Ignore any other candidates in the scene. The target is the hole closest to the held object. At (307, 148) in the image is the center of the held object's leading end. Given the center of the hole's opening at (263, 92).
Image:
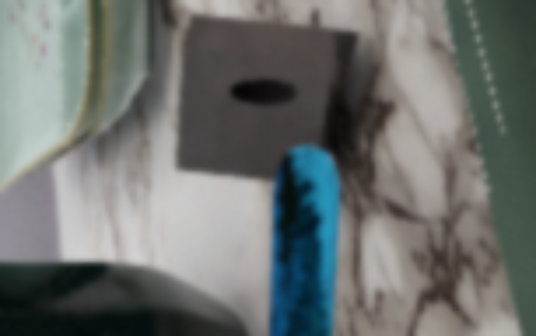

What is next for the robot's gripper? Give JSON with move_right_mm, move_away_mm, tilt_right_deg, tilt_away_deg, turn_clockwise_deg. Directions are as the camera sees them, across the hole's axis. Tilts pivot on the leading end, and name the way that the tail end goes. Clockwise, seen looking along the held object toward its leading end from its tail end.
{"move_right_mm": -9.7, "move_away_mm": 1.2, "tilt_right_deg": -1, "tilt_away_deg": -9, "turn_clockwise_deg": 0}

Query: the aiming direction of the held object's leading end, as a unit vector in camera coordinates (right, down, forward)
[0.06, -0.65, 0.76]

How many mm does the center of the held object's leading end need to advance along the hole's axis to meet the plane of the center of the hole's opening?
24.1 mm

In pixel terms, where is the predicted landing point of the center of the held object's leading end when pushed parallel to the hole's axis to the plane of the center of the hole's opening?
(308, 89)

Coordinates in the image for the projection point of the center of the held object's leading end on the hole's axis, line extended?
(257, 150)
